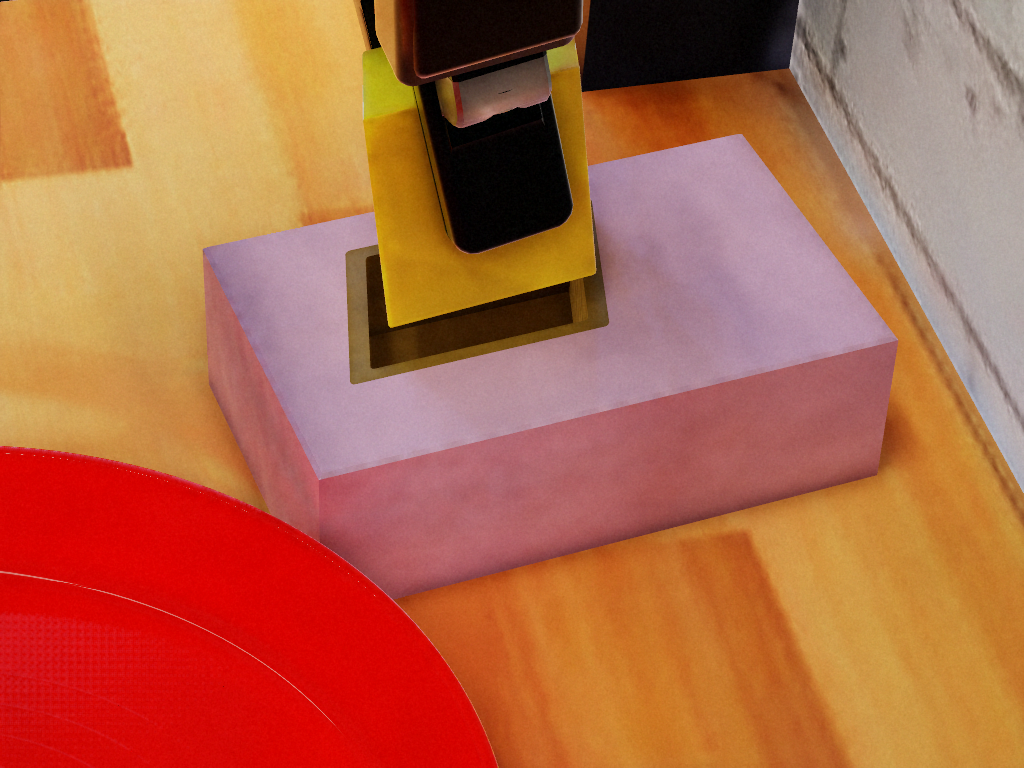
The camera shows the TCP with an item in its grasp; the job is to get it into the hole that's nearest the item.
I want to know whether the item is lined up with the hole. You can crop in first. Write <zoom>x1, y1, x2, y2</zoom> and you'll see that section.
<zoom>230, 30, 750, 550</zoom>
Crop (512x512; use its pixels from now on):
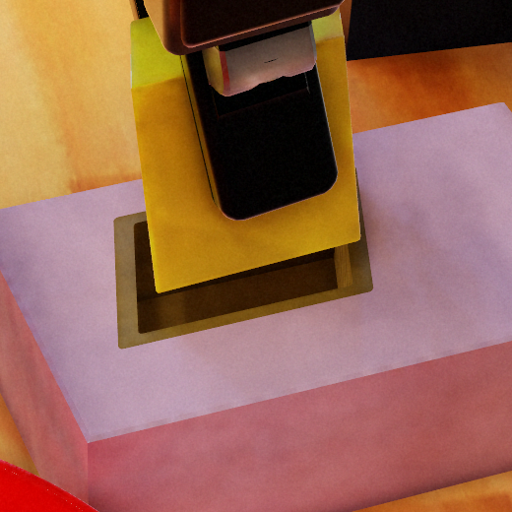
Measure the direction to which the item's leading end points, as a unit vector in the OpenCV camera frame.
[0.09, 0.86, 0.50]
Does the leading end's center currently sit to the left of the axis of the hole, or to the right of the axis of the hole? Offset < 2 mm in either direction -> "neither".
Right
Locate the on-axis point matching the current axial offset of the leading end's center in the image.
[242, 236]
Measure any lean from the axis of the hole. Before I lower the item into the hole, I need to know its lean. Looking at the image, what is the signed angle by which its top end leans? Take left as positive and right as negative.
7°
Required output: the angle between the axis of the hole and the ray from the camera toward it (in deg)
51°
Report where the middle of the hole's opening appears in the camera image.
[241, 253]
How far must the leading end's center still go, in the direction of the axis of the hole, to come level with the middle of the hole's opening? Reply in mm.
4 mm
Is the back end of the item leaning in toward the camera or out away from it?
away
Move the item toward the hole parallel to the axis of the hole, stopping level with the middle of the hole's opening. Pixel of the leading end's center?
[255, 248]
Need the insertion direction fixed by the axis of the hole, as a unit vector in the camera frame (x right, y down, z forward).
[-0.03, 0.75, 0.66]
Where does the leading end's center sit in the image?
[256, 230]
